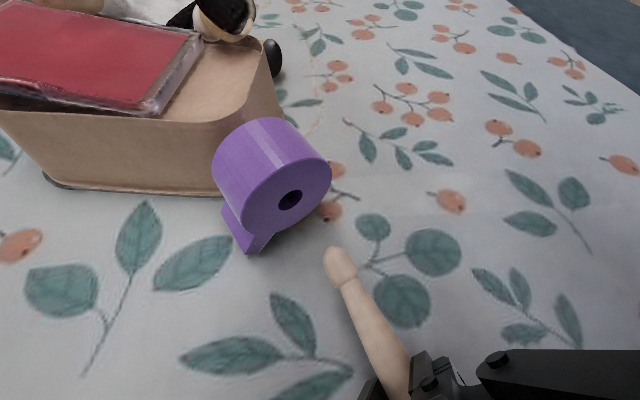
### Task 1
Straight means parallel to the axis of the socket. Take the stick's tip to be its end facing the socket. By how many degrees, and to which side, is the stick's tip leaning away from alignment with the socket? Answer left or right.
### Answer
8.2 degrees, right

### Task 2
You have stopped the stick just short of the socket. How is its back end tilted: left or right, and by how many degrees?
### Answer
Left, 8.2°

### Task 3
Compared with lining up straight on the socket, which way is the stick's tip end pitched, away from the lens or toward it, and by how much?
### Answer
Toward the lens, 1.8°

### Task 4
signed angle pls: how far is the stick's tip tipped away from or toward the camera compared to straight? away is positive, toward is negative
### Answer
-1.8°

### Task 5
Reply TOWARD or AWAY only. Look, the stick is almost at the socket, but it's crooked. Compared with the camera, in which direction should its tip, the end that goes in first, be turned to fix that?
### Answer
AWAY

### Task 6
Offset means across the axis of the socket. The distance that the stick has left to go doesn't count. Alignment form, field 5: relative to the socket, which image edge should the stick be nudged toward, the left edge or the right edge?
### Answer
Left edge

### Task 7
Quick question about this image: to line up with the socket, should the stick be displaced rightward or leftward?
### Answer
It should be displaced leftward.

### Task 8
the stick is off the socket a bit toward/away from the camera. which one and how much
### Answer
away, 4.7 mm

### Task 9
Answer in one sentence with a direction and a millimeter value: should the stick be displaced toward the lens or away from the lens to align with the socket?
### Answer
It should be displaced 4.7 mm toward the lens.
